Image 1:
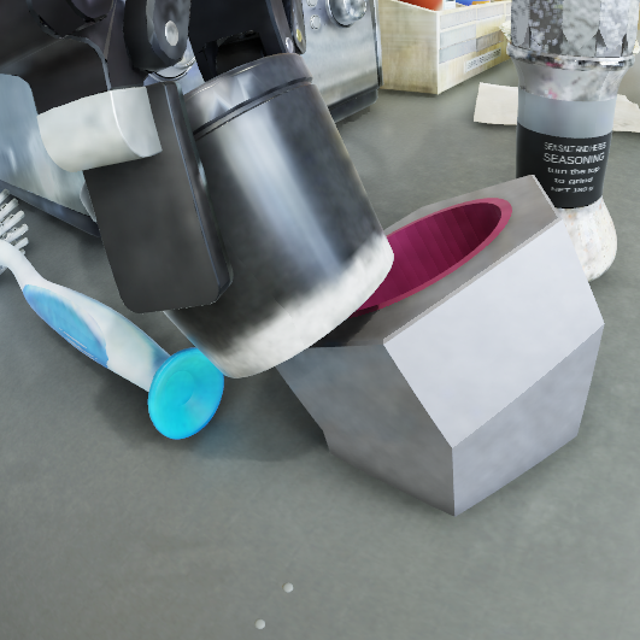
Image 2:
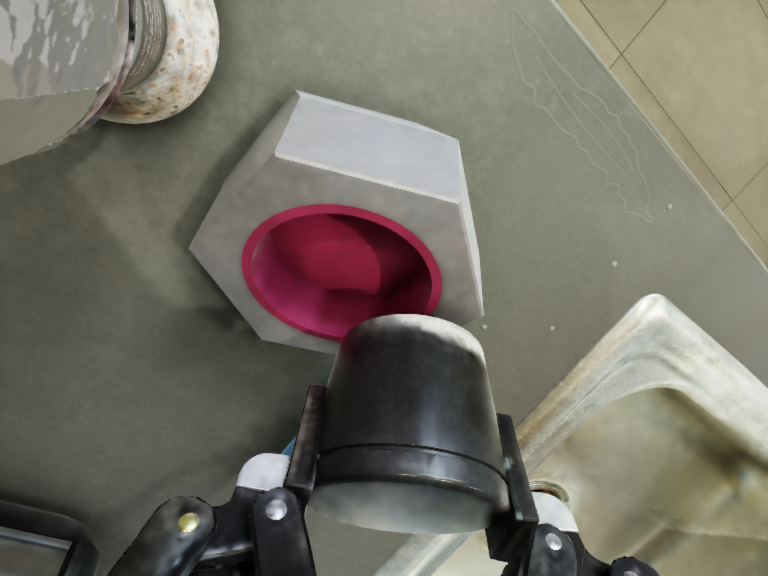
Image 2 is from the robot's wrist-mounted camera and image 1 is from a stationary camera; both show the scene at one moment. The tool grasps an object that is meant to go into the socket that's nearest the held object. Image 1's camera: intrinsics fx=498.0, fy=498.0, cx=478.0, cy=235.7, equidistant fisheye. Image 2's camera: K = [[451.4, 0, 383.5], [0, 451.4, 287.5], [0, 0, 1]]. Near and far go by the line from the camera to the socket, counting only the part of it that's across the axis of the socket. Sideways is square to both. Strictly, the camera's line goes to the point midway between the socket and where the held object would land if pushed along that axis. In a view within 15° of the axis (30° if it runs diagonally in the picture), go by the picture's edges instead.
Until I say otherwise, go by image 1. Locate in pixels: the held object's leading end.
(306, 310)

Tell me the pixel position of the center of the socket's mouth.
(407, 252)

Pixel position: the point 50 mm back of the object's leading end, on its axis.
(192, 128)

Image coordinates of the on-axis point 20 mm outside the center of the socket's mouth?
(374, 190)

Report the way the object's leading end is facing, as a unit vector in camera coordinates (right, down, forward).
[0.46, 0.83, 0.30]

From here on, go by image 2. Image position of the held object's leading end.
(410, 353)

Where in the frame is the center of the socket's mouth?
(341, 284)

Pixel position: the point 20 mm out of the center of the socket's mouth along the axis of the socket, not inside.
(331, 335)

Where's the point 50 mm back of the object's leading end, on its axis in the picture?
(400, 505)

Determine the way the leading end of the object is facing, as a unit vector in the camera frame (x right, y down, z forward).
[0.10, -0.77, 0.63]

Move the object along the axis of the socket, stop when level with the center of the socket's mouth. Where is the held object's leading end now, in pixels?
(411, 339)

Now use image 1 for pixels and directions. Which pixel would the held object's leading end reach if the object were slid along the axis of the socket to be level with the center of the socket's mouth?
(319, 331)

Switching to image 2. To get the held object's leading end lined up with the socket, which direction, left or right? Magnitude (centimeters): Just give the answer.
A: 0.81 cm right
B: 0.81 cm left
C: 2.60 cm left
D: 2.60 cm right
C

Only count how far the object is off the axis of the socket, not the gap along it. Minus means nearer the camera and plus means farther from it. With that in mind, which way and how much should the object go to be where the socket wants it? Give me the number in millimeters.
-25.2 mm

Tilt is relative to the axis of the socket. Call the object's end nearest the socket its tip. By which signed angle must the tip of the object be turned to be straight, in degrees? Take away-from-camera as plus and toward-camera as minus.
+2.8°

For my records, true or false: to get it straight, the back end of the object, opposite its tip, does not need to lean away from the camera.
True
